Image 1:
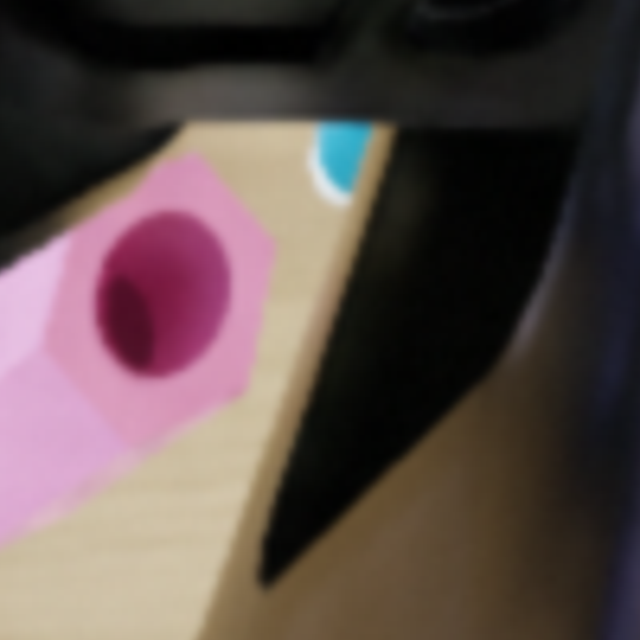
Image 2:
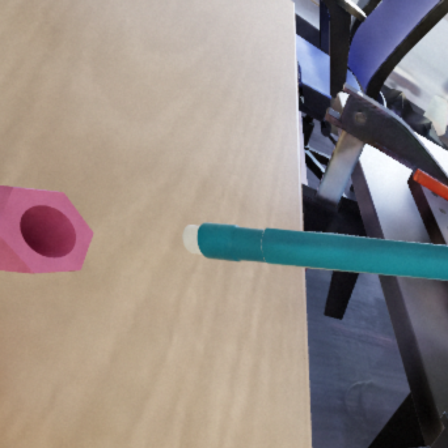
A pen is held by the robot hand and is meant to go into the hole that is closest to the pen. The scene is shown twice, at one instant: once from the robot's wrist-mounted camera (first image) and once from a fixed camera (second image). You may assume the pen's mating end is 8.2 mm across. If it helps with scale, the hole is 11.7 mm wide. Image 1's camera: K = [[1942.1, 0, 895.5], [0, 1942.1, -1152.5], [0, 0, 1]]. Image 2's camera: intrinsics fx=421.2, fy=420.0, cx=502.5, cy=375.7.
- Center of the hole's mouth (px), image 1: (164, 292)
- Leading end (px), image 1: (348, 163)
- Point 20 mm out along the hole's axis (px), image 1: (274, 208)
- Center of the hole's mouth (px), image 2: (49, 232)
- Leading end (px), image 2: (190, 239)
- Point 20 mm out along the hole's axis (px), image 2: (132, 240)
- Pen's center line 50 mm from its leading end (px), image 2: (412, 260)
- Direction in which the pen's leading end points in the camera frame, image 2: [-0.99, -0.07, -0.11]
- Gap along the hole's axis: 34.1 mm
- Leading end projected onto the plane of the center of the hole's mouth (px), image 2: (47, 225)
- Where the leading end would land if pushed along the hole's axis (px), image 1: (152, 311)
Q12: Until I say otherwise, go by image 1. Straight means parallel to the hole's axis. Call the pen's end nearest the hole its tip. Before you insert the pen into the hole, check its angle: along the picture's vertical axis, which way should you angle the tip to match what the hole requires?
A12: Up
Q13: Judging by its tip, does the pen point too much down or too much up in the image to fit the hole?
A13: down
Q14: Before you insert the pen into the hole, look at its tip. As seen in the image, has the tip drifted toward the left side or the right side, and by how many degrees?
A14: The right side, 7 degrees
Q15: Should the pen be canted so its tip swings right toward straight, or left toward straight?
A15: Left
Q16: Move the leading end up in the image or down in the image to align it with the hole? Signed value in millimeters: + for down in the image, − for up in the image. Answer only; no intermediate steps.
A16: -1.5
